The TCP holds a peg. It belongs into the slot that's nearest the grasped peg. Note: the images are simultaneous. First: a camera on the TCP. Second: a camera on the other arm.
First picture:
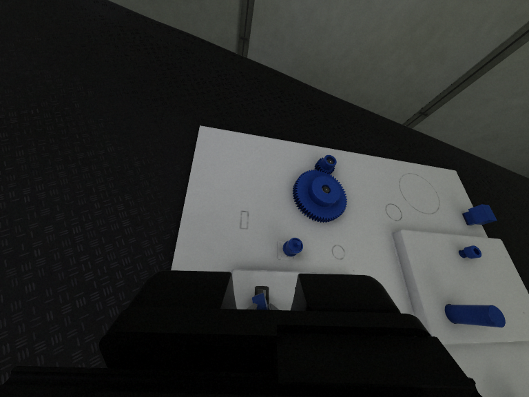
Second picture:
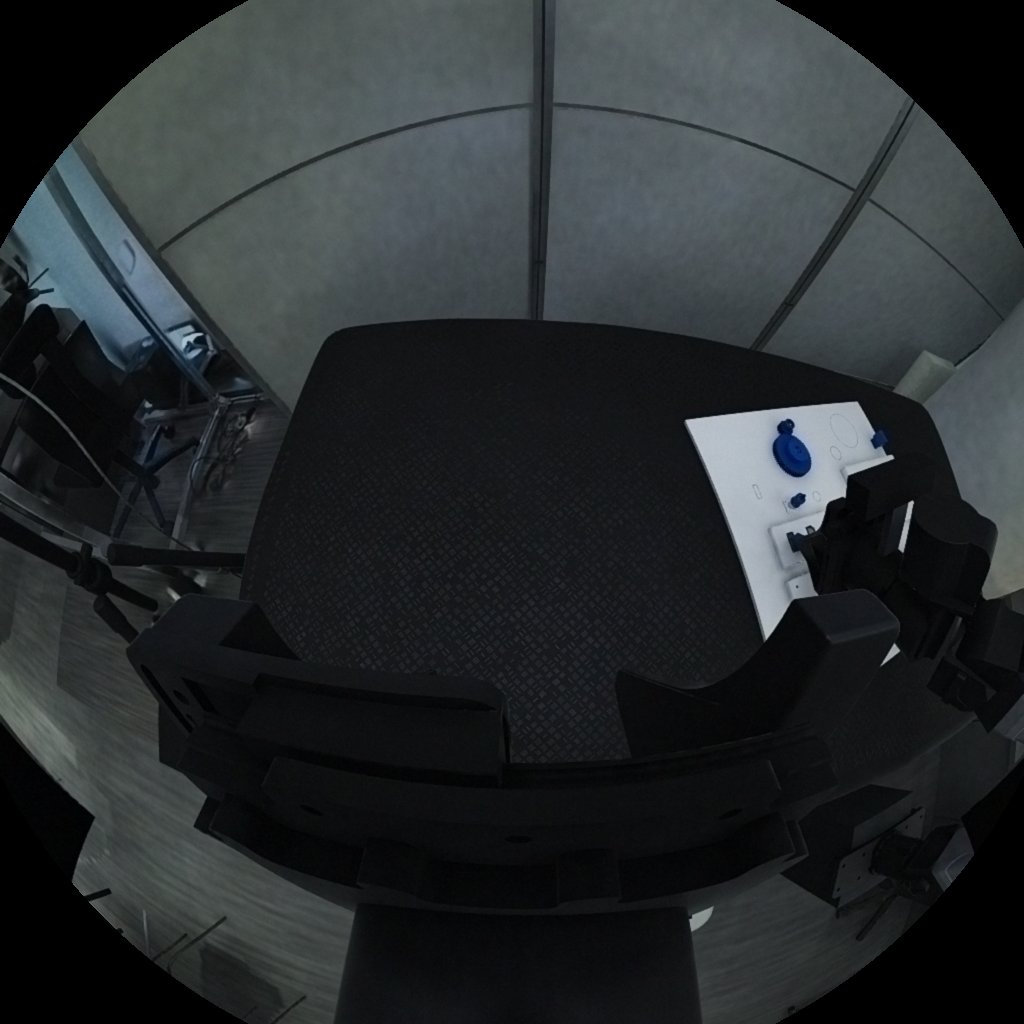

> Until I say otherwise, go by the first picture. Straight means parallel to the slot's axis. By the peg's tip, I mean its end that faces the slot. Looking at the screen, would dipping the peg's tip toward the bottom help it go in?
Yes
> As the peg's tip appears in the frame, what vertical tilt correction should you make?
Tip tilted down
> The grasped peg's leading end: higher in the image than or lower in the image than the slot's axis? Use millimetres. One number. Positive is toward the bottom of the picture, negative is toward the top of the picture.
2.2
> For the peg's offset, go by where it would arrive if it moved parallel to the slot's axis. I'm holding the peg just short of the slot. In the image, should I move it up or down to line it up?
up
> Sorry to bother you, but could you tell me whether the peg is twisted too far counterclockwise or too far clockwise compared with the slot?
Counterclockwise
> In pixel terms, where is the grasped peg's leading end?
(262, 305)
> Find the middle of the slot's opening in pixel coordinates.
(261, 302)
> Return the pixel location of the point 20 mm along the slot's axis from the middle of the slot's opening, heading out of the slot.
(267, 302)
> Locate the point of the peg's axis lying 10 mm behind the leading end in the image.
(262, 309)
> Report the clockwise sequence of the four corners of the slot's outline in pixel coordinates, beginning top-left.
(257, 289), (266, 289), (266, 315), (256, 316)
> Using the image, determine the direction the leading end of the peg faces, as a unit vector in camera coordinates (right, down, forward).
[-0.01, 0.22, 0.98]
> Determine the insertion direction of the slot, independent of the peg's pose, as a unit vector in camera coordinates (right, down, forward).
[-0.23, 0.43, 0.87]
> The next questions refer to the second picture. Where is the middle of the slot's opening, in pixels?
(792, 541)
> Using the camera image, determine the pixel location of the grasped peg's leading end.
(795, 542)
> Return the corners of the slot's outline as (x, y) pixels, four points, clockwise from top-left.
(787, 535), (792, 533), (797, 548), (793, 550)
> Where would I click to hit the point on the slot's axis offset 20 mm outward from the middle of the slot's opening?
(802, 536)
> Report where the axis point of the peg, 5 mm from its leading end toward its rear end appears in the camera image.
(797, 542)
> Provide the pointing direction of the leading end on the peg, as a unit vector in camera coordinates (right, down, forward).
[0.18, 0.10, 0.98]
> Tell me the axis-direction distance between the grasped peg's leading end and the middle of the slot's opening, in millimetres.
3.3 mm
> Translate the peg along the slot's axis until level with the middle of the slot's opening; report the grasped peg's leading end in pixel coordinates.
(793, 543)
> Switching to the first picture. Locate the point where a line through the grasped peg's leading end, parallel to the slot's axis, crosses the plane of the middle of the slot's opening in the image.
(261, 305)
